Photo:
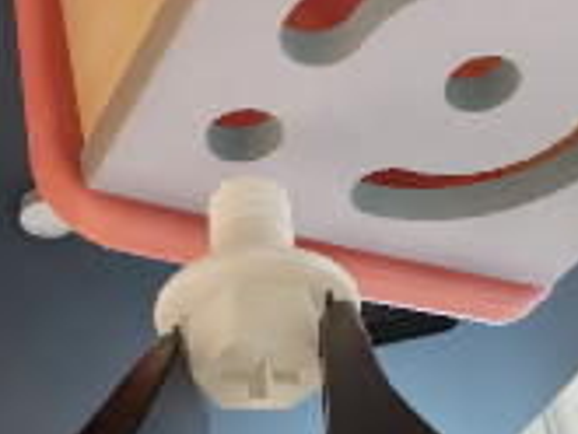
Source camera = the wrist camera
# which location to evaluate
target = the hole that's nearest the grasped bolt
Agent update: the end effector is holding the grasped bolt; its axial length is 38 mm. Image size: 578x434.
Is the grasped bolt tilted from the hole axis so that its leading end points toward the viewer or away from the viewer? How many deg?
4.8° away
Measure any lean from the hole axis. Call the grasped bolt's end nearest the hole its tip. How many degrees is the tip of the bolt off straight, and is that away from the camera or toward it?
4.8°, away from the camera
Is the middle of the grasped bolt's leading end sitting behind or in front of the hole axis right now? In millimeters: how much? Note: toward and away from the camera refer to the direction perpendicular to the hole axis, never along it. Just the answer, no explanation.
4.9 mm in front
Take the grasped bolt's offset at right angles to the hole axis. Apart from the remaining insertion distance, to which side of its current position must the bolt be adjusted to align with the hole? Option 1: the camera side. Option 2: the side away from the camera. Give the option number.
2
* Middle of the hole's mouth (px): [244, 136]
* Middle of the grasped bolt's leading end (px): [250, 195]
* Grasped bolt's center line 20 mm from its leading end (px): [257, 283]
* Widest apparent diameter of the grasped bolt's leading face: 72 px
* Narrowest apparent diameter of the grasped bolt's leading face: 49 px
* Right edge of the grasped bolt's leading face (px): [286, 191]
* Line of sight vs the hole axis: 49.0°
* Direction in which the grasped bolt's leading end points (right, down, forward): [-0.04, -0.65, 0.76]
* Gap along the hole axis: 18.2 mm
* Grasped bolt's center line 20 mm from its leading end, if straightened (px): [261, 289]
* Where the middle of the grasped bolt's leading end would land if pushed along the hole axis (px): [240, 119]
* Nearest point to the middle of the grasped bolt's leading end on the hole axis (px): [253, 211]
